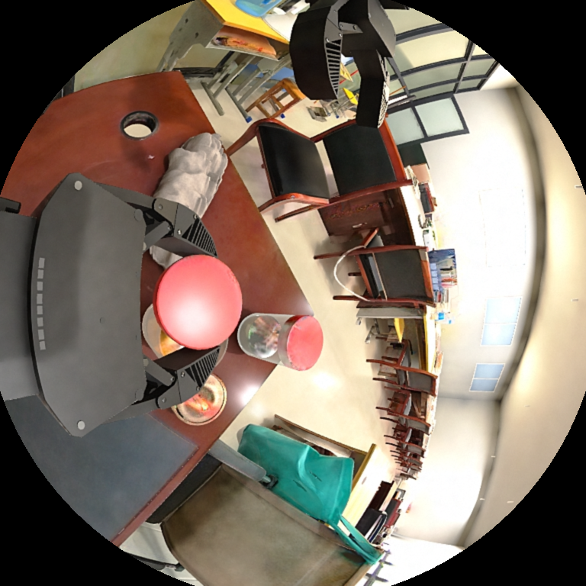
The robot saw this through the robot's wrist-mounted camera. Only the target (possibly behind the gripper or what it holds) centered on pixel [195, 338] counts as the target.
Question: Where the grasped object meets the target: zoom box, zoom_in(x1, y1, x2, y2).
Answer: zoom_in(80, 140, 350, 410)
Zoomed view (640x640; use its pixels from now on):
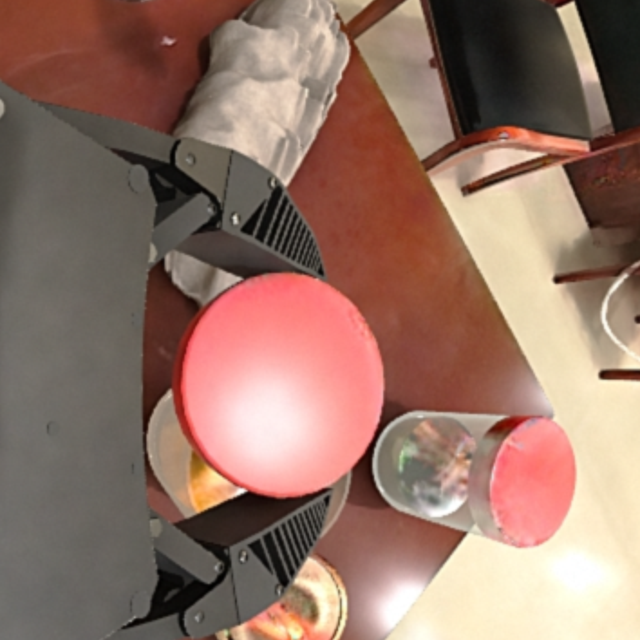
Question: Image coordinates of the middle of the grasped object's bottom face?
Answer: (274, 384)
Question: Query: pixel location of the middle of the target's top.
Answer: (273, 471)
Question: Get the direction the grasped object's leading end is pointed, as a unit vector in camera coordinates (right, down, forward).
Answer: [-0.72, 0.03, 0.69]
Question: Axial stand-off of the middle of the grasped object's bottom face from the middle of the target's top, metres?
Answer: 0.005 m
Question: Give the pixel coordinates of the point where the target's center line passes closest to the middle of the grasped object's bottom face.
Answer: (277, 473)
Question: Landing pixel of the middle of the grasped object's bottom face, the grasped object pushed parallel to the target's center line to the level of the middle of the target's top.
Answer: (269, 384)
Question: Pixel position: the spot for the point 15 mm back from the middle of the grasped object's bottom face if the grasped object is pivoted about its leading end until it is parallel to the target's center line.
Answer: (290, 384)
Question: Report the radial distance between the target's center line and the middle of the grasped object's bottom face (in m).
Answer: 0.030 m
